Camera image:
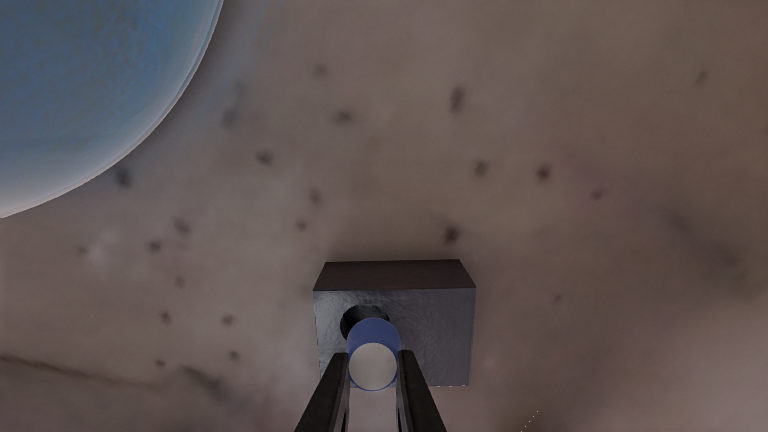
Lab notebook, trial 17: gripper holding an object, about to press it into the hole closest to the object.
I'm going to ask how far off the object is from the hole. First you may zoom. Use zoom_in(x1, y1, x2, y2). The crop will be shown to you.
zoom_in(310, 260, 470, 420)
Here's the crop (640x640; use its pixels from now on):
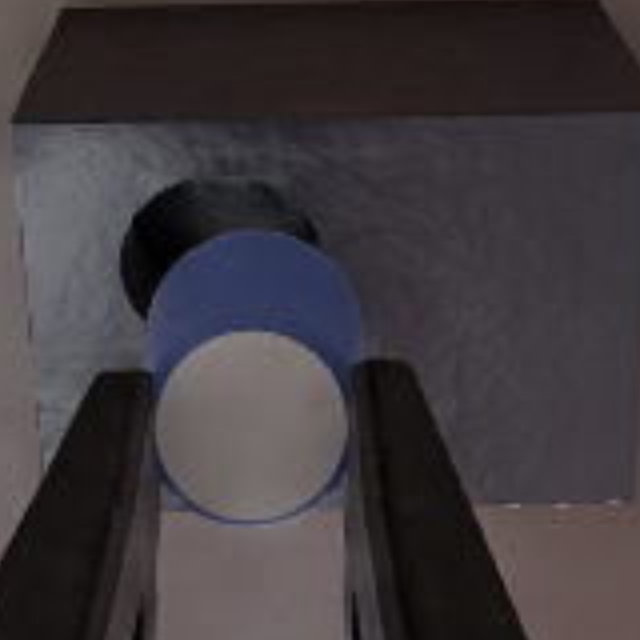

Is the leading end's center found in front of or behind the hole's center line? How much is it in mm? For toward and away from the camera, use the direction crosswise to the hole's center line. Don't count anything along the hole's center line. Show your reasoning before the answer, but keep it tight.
Leading end at (254, 335), hole at (221, 265)
Gap along the axis ≈ 13.3 mm
Pushed straight in, it lands at (258, 248)
Its miss has a component of 19.8 px toward the viewer
Scale that way ≈ 8.52 px/mm
Offset = 19.8 / 8.52 = 2.3 mm
Final answer: 2.3 mm in front

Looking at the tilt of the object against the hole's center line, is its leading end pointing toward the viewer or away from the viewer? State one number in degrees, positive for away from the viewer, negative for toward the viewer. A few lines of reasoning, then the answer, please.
If it were straight, the object would be seen about 38° from end-on
It's seen about 25° from end-on
Its tail end leans 38 - 25 = 13° toward the viewer, so its leading end points away from the viewer
Final answer: 13
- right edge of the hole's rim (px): (323, 272)
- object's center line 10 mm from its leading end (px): (252, 390)
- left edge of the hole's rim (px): (119, 259)
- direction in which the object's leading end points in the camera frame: [-0.02, -0.02, 1.00]
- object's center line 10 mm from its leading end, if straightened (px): (250, 417)
